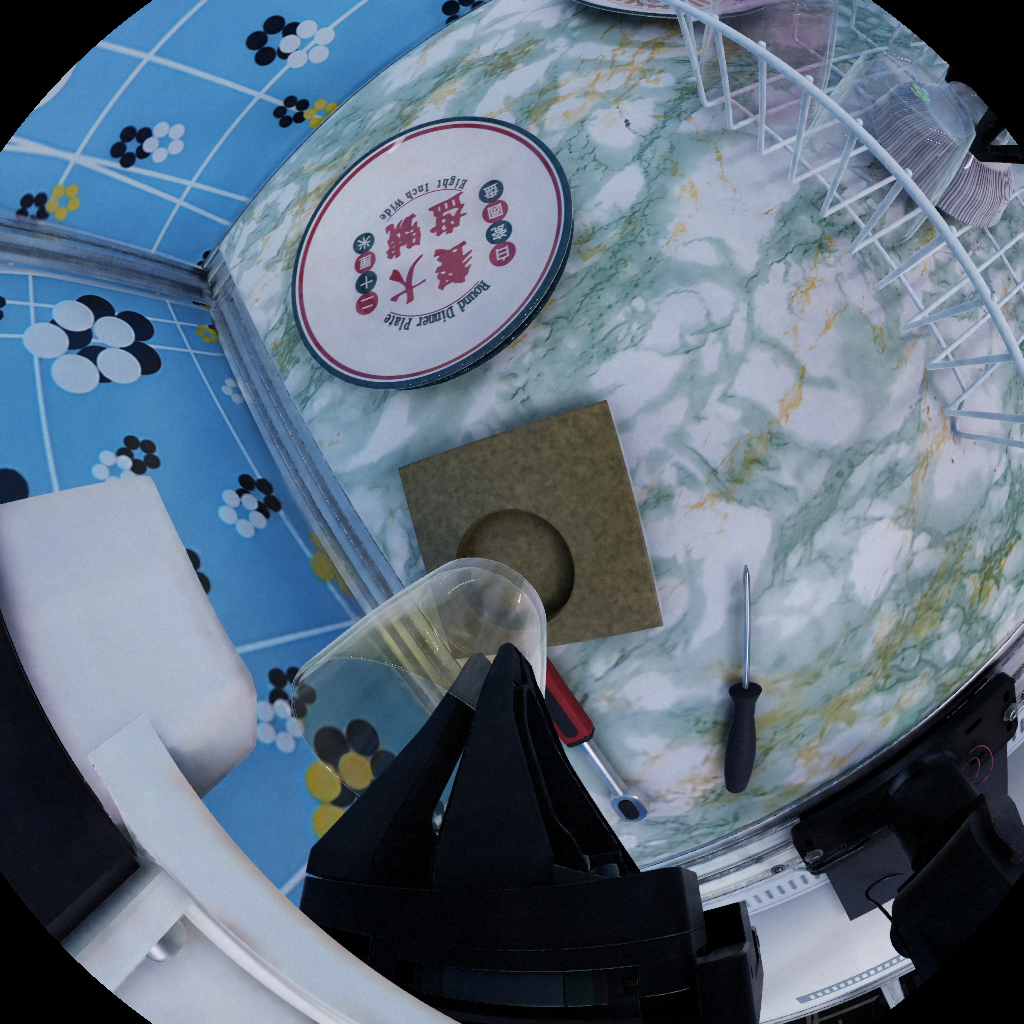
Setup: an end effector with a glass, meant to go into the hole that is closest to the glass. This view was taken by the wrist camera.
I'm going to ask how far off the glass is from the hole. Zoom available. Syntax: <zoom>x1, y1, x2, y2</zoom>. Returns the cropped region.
<zoom>270, 460, 690, 880</zoom>
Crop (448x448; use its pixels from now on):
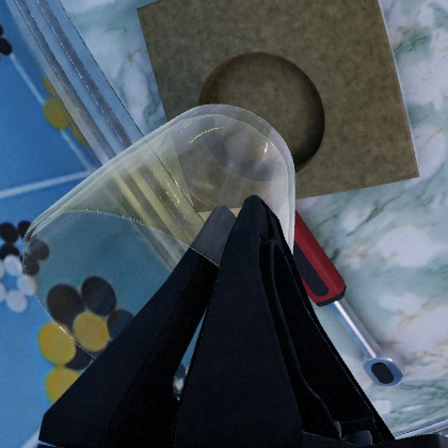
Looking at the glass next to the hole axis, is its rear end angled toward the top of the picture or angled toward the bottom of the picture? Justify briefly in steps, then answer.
Leading end at [227, 164]
50 mm back along its center line: [187, 235]
If it were straight, that would be at [175, 210]
The difference has a component of 24.7 px toward the bottom of the picture
At about 2.48 px/mm, that's 24.7 / 2.48 = 10.0 mm
Its rear end leans asin(10.0 / 50) = 12° that way, so its leading end points toward the top of the picture
So: Down
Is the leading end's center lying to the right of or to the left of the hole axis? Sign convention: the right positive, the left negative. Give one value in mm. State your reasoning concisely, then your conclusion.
Leading end at [227, 164], hole at [258, 118]
Gap along the axis ≈ 31.2 mm
Pushed straight in, it lands at [249, 145]
Its miss has a component of 9.1 px to the left
Scale that way ≈ 1.91 px/mm
Offset = 9.1 / 1.91 = 4.8 mm
So: -4.8
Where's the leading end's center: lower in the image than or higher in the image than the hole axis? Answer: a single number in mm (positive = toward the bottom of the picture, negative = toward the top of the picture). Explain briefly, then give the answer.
Leading end at [227, 164], hole at [258, 118]
Gap along the axis ≈ 31.2 mm
Pushed straight in, it lands at [249, 145]
Its miss has a component of 27.0 px toward the bottom of the picture
Scale that way ≈ 1.91 px/mm
Offset = 27.0 / 1.91 = 14.1 mm
So: +14.1
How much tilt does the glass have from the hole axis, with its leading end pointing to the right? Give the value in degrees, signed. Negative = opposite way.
-4
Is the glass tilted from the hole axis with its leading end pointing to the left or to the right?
Left
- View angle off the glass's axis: 36°
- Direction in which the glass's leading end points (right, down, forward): [0.22, -0.30, 0.93]
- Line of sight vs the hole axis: 23°
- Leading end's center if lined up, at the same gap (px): [236, 135]
